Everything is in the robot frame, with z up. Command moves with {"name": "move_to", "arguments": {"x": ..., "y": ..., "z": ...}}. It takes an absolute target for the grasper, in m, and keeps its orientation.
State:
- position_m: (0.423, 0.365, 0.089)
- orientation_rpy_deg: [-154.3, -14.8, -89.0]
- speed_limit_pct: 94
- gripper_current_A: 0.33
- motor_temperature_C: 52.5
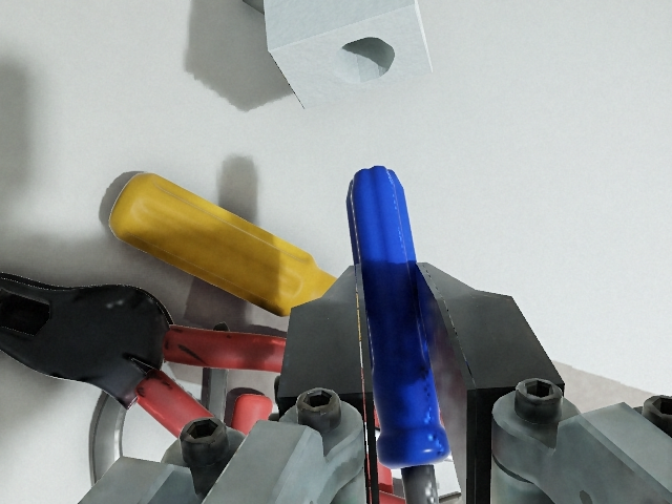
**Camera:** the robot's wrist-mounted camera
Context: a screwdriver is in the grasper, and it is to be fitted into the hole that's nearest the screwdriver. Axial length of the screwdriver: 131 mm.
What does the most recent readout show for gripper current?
0.33 A
